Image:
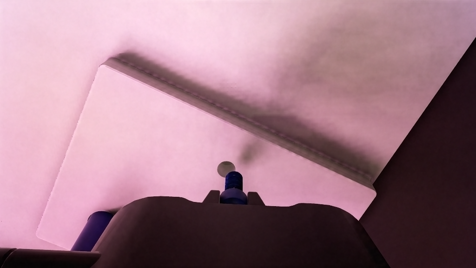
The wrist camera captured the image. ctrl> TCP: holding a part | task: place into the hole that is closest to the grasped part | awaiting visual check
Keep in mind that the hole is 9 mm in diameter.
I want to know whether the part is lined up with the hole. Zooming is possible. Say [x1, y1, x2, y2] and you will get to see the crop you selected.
[170, 130, 270, 230]
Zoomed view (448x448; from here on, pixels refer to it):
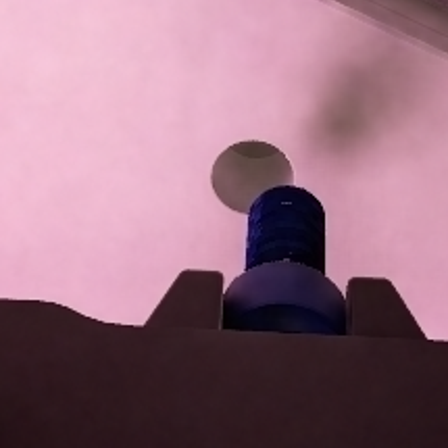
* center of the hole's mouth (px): (252, 178)
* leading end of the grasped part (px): (286, 216)
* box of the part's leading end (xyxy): [248, 182, 325, 250]
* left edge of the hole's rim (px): (212, 176)
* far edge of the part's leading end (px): (284, 251)
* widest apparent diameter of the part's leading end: 77 px
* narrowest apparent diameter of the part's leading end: 68 px
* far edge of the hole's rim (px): (251, 214)
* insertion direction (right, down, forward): [0.01, -0.38, 0.93]
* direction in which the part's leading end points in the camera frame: [0.02, -0.38, 0.93]
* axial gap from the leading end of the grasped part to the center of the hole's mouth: 8.5 mm
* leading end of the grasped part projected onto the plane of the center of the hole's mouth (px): (287, 180)
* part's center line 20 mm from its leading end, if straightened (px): (283, 313)
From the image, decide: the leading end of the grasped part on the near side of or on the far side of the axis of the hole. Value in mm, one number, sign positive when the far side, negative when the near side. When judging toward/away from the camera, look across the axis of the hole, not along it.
0.1
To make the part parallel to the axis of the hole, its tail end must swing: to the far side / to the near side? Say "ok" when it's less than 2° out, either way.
ok
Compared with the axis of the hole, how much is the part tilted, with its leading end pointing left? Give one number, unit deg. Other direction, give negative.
-0.6
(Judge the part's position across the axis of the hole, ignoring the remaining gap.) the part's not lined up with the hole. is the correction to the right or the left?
to the left
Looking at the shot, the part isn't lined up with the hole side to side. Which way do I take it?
Left
